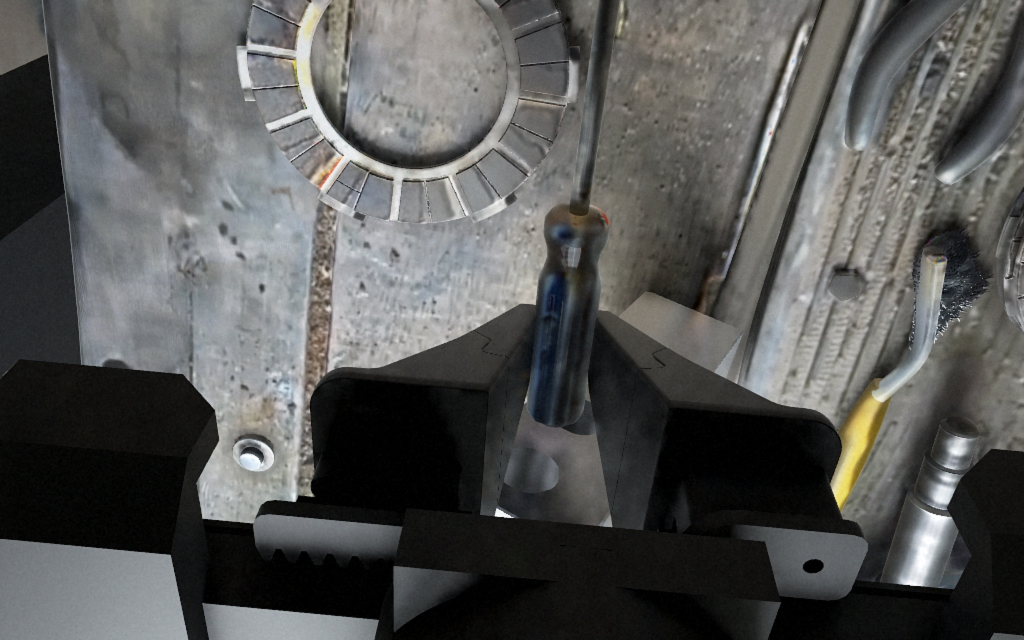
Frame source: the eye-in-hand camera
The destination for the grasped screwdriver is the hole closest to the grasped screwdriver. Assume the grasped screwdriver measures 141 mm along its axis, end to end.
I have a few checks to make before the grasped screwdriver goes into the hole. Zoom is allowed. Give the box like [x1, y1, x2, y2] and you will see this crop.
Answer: [350, 240, 640, 530]
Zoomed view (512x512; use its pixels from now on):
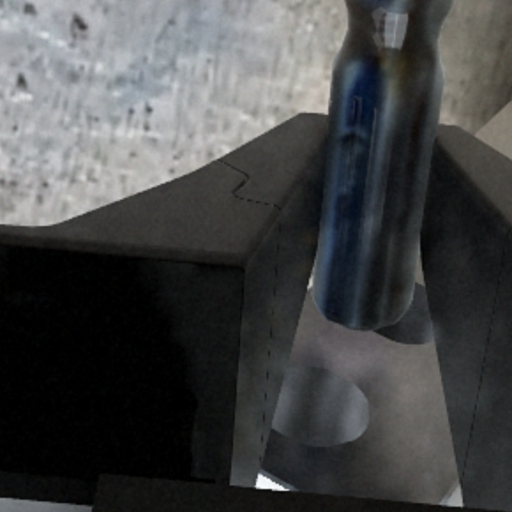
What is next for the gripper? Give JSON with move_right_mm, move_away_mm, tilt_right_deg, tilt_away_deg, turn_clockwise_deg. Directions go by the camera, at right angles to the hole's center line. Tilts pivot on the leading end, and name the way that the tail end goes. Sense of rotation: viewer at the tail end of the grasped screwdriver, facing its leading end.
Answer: {"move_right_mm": 6.2, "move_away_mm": 7.1, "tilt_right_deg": 6, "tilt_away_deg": 1, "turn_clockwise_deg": 0}
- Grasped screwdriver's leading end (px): (358, 312)
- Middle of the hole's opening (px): (402, 309)
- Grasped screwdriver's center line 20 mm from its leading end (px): (373, 196)
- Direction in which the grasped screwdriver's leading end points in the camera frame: [-0.08, 0.85, 0.52]
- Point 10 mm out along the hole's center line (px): (418, 255)
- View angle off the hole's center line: 54°
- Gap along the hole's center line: 2.7 mm
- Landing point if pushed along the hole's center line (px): (354, 326)
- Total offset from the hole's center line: 9.4 mm
